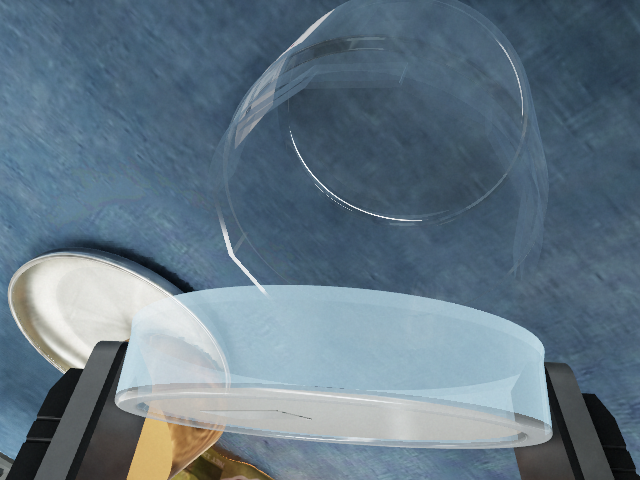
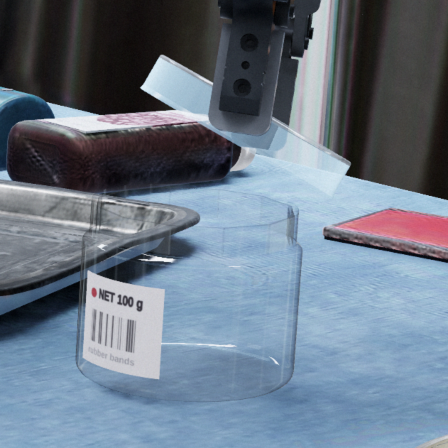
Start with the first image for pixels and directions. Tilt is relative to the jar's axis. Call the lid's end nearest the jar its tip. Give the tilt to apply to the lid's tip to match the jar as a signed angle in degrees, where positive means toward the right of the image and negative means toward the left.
+14°
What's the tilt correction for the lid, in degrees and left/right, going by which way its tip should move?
14° right
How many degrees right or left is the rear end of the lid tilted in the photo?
14° right.
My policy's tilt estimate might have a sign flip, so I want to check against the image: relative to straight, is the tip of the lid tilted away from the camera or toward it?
The tip is tilted toward the camera.
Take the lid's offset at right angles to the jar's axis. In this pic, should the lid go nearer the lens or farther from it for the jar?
Nearer
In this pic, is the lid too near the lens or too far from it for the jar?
Too far
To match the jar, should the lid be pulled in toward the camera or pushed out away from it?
Pulled in
